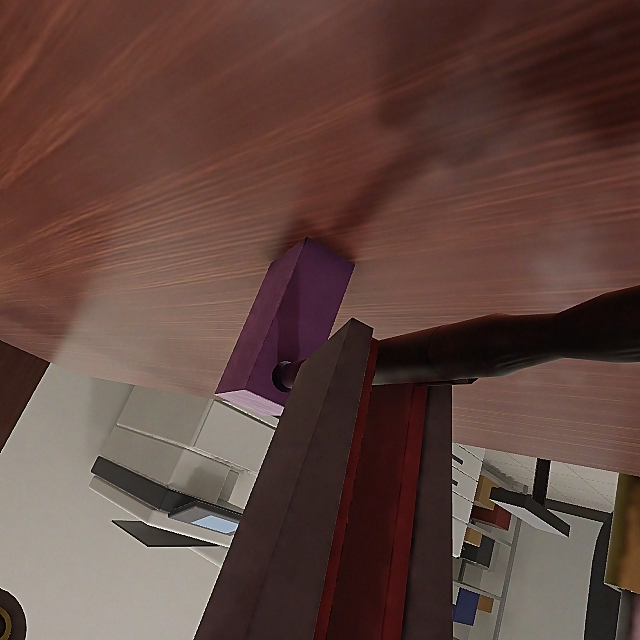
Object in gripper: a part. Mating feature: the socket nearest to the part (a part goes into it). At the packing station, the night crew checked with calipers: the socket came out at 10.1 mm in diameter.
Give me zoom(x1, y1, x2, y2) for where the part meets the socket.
zoom(230, 320, 330, 420)
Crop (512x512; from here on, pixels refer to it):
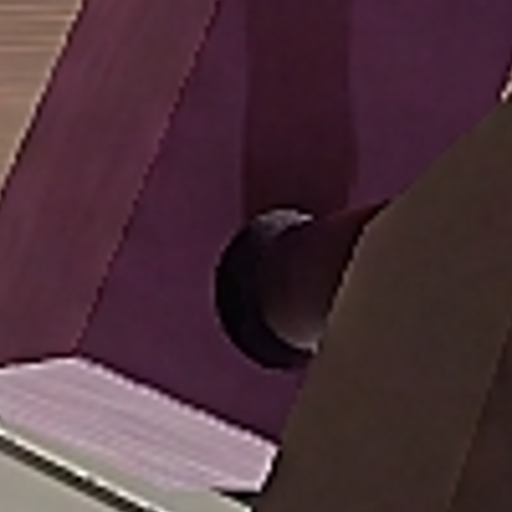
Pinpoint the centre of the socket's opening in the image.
(288, 291)
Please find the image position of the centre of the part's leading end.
(313, 285)
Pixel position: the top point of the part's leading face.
(302, 220)
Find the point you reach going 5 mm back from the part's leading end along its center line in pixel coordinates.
(337, 281)
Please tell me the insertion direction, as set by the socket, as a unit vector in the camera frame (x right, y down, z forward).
[-0.44, 0.17, 0.88]
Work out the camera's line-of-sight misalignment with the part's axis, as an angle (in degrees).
17°
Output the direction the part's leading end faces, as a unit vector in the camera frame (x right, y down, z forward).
[-0.34, 0.15, 0.93]
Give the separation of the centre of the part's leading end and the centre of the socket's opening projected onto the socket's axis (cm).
0.3 cm
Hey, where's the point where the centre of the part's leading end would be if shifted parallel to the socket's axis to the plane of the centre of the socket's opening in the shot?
(292, 289)
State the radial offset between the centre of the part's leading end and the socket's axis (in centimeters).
0.0 cm
